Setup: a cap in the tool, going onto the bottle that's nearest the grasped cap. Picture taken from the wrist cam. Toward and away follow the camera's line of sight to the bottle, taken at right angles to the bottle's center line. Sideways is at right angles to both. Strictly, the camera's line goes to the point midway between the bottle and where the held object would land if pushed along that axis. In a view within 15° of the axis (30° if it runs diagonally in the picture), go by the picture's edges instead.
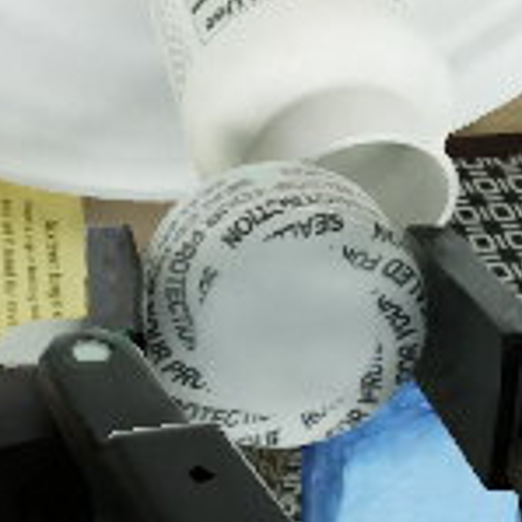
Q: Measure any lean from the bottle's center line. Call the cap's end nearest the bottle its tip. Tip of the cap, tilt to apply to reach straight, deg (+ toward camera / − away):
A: 20.0°

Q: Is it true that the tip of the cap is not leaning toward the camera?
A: Yes

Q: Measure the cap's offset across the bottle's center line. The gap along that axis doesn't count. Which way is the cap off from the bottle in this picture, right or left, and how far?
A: Left, 16 mm
